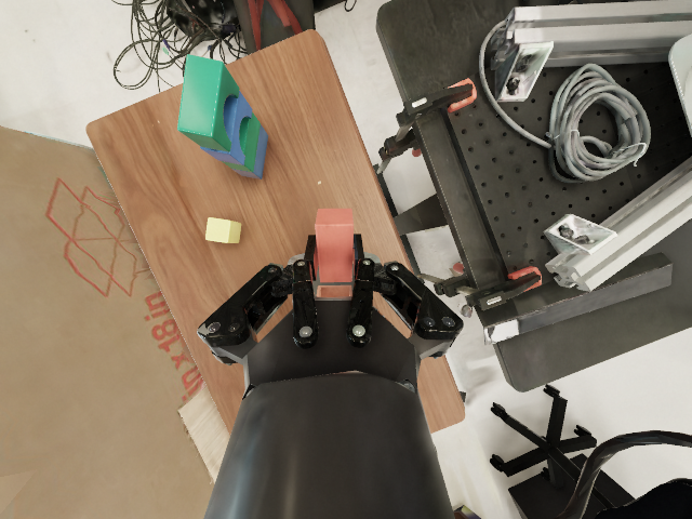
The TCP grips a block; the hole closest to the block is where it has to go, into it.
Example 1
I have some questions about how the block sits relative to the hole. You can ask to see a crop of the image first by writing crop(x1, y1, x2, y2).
crop(260, 200, 410, 350)
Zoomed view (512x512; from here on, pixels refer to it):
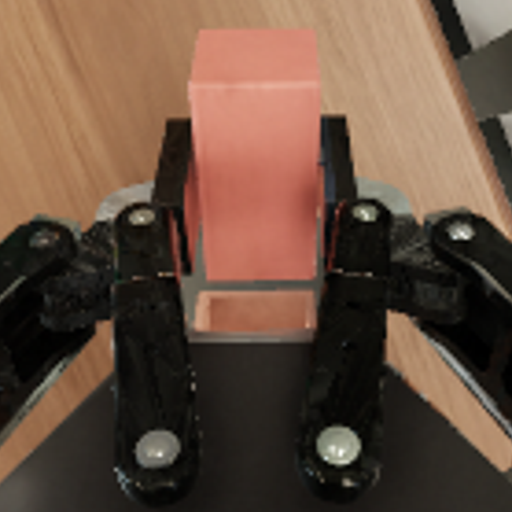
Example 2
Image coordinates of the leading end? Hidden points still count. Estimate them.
(261, 246)
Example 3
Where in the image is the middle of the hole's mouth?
(254, 334)
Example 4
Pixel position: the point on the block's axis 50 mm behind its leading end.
(256, 90)
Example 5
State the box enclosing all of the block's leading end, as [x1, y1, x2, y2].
[206, 212, 315, 283]
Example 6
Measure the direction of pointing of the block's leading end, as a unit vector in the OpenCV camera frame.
[-0.01, 0.79, 0.62]
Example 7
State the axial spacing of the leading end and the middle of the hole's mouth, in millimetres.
25 mm
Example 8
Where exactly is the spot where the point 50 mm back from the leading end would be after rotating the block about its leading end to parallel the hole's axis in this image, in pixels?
(255, 91)
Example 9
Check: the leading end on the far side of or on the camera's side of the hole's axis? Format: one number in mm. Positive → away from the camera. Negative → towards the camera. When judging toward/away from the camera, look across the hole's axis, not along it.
11
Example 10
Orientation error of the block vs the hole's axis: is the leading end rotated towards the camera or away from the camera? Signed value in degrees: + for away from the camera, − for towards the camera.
0
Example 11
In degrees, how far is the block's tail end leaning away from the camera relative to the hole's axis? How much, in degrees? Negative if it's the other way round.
0
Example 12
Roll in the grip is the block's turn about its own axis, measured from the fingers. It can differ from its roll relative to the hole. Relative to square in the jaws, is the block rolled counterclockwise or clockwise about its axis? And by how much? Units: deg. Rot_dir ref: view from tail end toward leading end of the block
0°
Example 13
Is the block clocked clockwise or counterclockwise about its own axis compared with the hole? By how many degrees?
counterclockwise, 1°
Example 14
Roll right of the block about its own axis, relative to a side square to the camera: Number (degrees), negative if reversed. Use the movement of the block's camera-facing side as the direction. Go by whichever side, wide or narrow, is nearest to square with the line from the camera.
-2
